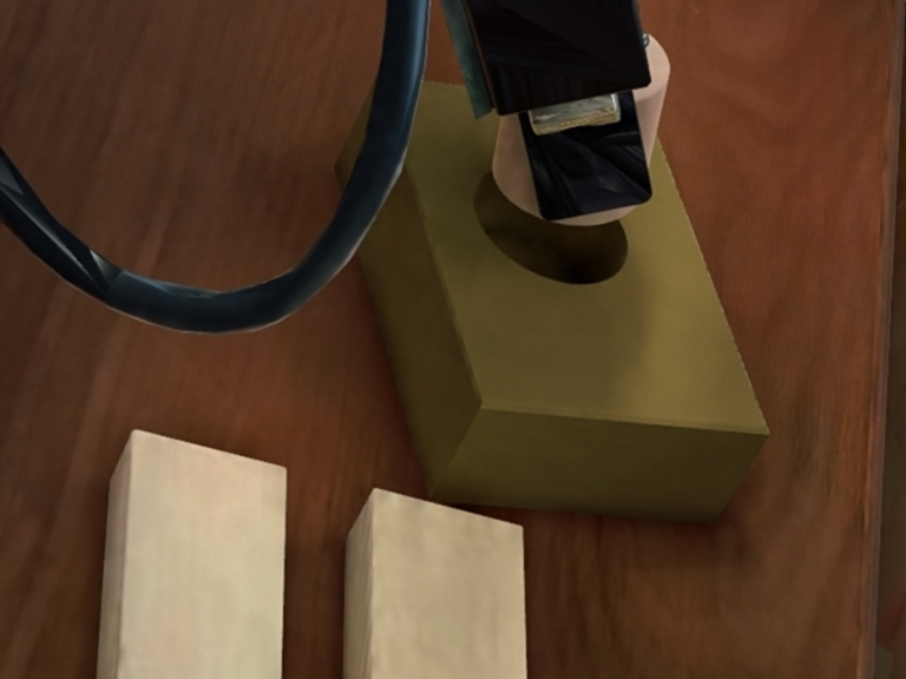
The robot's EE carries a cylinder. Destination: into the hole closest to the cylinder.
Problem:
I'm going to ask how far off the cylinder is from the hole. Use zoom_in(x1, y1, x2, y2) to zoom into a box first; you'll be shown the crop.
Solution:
zoom_in(360, 110, 630, 380)
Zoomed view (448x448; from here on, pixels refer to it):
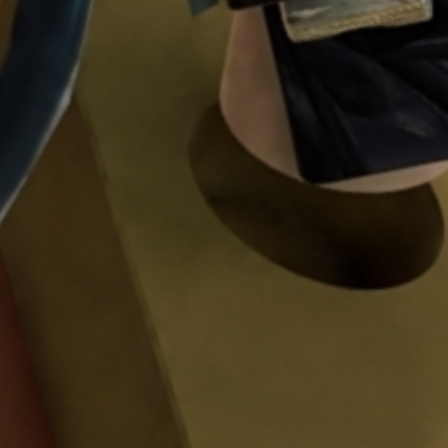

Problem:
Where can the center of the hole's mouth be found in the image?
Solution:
[317, 188]

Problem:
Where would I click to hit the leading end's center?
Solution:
[344, 114]

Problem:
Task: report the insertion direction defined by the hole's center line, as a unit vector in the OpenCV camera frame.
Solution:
[-0.36, 0.68, 0.64]

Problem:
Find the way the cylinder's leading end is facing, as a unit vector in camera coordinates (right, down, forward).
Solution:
[-0.13, 0.75, 0.65]

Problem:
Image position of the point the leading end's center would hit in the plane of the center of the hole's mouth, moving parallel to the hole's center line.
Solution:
[310, 178]

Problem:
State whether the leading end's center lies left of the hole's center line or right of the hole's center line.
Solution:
Left

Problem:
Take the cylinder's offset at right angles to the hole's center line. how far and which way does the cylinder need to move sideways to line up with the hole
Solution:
1.3 mm right

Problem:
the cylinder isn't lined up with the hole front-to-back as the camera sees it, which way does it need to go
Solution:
forward, toward the camera

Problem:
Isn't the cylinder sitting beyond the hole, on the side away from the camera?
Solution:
Yes

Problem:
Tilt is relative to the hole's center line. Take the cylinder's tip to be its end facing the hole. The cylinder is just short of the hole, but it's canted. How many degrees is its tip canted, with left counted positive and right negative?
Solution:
-13°

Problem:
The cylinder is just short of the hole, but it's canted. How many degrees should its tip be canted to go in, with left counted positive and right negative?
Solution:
+13°

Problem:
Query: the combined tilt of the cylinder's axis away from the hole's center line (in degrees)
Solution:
13°
